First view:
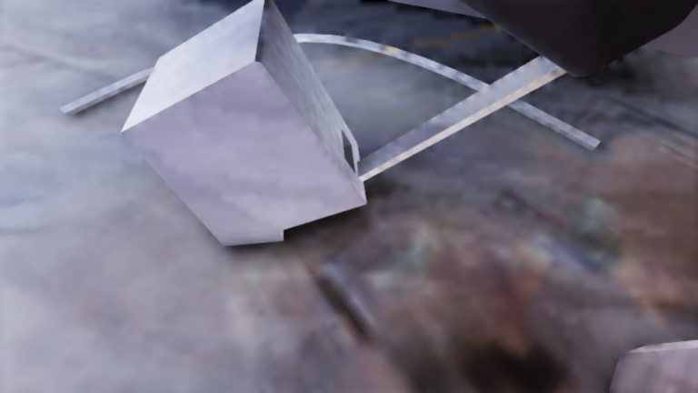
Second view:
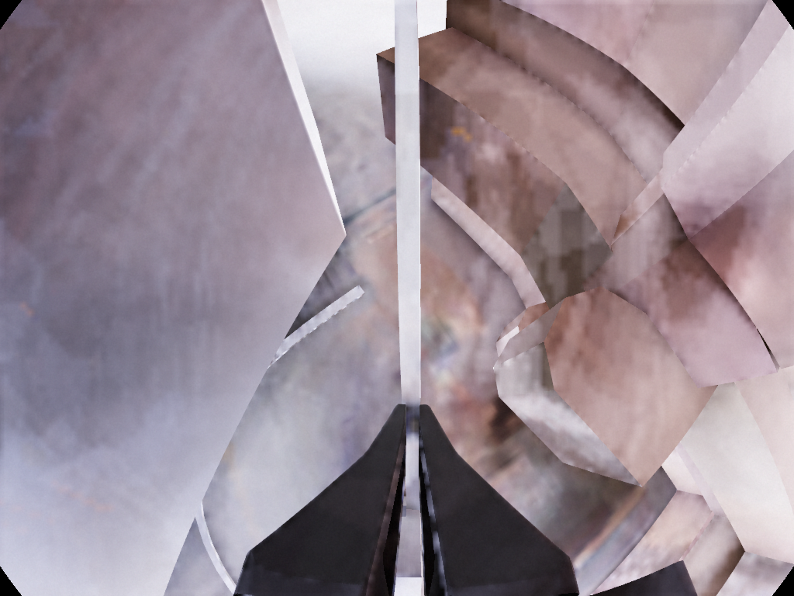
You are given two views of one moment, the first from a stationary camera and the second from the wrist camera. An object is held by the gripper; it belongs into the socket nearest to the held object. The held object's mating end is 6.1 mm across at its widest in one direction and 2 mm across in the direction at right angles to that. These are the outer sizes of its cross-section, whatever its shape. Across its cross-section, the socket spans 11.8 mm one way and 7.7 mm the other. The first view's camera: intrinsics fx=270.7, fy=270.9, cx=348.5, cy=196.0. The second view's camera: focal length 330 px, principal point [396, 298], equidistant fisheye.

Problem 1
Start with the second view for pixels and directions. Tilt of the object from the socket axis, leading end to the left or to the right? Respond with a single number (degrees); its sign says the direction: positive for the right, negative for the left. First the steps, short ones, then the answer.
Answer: Leading end at [413, 507]
50 mm back along its center line: [414, 429]
If it were straight, that would be at [414, 411]
The difference has a component of 1.5 px to the left
At about 2.74 px/mm, that's 1.5 / 2.74 = 0.5 mm
Its rear end leans asin(0.5 / 50) = 1° that way, so its leading end points to the right
So: 1
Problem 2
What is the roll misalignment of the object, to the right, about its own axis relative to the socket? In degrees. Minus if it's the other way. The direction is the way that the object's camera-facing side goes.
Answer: -8
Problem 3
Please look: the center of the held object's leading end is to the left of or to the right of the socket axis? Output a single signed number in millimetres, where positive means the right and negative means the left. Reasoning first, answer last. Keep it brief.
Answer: Leading end at [413, 507], socket at [393, 510]
Gap along the axis ≈ 2.6 mm
Pushed straight in, it lands at [413, 511]
Its miss has a component of 20.4 px to the right
Scale that way ≈ 2.23 px/mm
Offset = 20.4 / 2.23 = 9.1 mm
So: 9.1
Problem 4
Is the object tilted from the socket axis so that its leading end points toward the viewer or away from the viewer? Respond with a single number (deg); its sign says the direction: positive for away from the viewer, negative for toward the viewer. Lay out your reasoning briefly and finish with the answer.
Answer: If it were straight, the object would be seen about 47° from end-on
It's seen about 34° from end-on
Its rear end leans 47 - 34 = 13° toward the viewer, so its leading end points away from the viewer
So: 13
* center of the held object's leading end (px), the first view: [359, 171]
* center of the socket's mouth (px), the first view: [348, 150]
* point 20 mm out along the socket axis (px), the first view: [415, 125]
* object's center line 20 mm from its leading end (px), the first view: [429, 133]
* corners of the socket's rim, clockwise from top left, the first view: [341, 127], [351, 144], [355, 174], [344, 158]
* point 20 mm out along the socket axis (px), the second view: [392, 477]
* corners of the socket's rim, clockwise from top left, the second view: [380, 505], [406, 505], [406, 516], [379, 515]
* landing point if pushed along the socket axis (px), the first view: [350, 174]
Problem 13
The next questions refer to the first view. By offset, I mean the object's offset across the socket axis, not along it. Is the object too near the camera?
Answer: Yes
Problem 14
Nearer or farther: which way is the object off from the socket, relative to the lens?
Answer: Nearer
